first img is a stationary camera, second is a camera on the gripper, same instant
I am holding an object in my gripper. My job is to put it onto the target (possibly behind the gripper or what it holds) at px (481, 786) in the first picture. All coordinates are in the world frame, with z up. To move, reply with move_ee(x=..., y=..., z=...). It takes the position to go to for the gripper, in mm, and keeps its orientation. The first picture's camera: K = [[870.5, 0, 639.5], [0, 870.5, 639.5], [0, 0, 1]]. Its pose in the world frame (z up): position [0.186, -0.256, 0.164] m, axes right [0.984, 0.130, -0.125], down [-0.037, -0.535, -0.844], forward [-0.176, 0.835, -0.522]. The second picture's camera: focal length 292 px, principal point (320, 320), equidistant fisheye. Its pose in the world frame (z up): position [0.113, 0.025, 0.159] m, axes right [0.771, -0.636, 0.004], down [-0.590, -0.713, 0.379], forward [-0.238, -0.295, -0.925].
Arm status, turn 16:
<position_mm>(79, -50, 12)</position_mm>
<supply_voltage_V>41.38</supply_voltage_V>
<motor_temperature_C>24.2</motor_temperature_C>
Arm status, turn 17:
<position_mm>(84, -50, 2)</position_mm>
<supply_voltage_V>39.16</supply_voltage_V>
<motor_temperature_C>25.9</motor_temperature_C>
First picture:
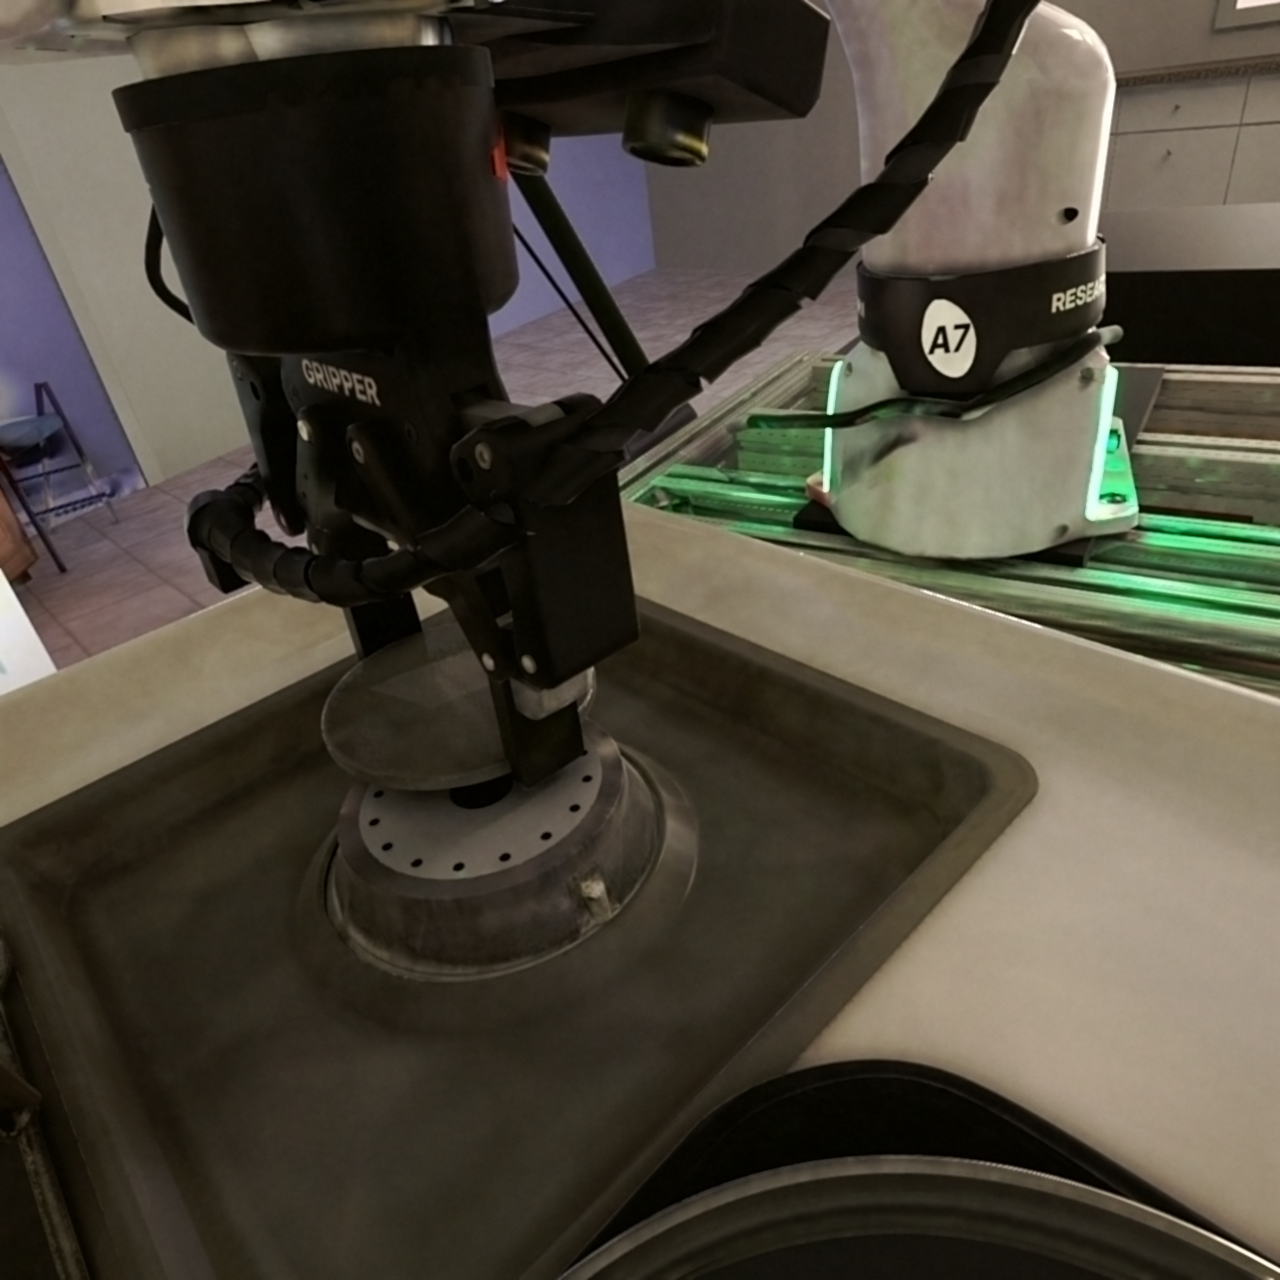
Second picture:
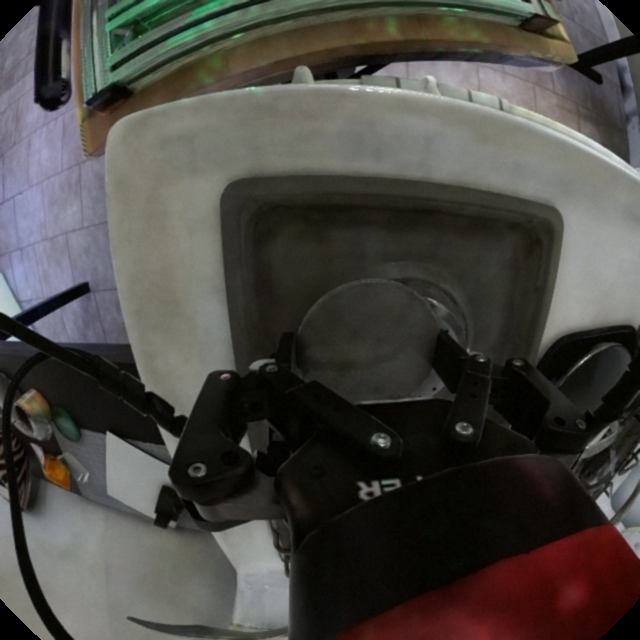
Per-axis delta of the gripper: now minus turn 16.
(5, 0, -10)
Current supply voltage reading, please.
39.16 V
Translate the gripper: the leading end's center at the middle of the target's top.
move_ee(x=97, y=-79, z=-7)
